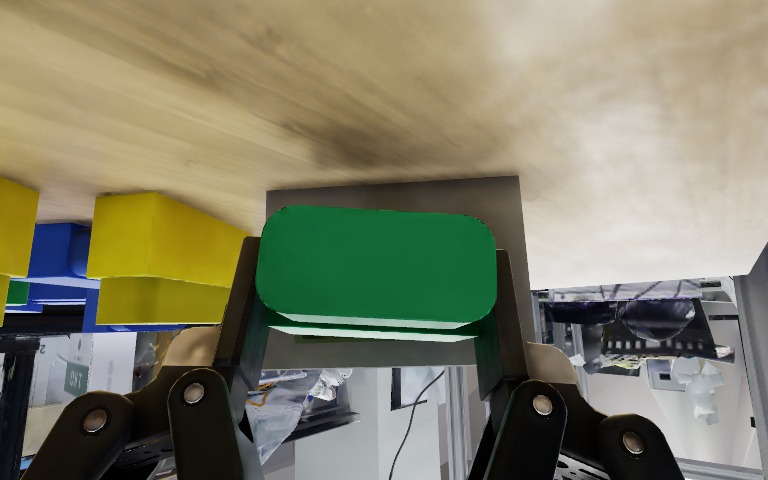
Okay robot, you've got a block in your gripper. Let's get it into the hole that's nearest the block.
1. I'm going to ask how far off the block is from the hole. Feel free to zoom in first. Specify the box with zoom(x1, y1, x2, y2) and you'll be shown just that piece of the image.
zoom(230, 170, 490, 430)
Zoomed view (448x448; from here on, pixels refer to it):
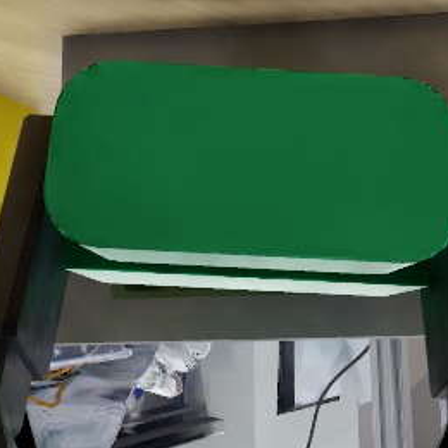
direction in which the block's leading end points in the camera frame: [-0.04, 0.29, 0.96]
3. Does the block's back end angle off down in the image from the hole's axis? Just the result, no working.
no
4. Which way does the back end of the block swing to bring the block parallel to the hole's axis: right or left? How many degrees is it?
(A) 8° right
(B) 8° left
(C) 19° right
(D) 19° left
B
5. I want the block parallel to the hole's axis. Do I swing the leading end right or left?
right
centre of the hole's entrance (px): (252, 221)
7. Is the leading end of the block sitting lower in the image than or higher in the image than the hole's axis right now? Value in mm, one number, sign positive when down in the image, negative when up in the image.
0
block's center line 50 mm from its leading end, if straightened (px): (210, 199)
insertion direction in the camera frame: [0.09, 0.20, 0.98]
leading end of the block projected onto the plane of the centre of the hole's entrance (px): (254, 221)
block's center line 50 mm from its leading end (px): (254, 170)
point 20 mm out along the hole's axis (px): (242, 216)
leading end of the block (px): (248, 218)
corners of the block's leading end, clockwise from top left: (115, 143), (386, 158), (387, 296), (99, 282)
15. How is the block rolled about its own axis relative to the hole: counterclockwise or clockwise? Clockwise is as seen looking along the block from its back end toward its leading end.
clockwise
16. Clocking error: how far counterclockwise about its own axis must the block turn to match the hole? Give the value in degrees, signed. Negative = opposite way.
4
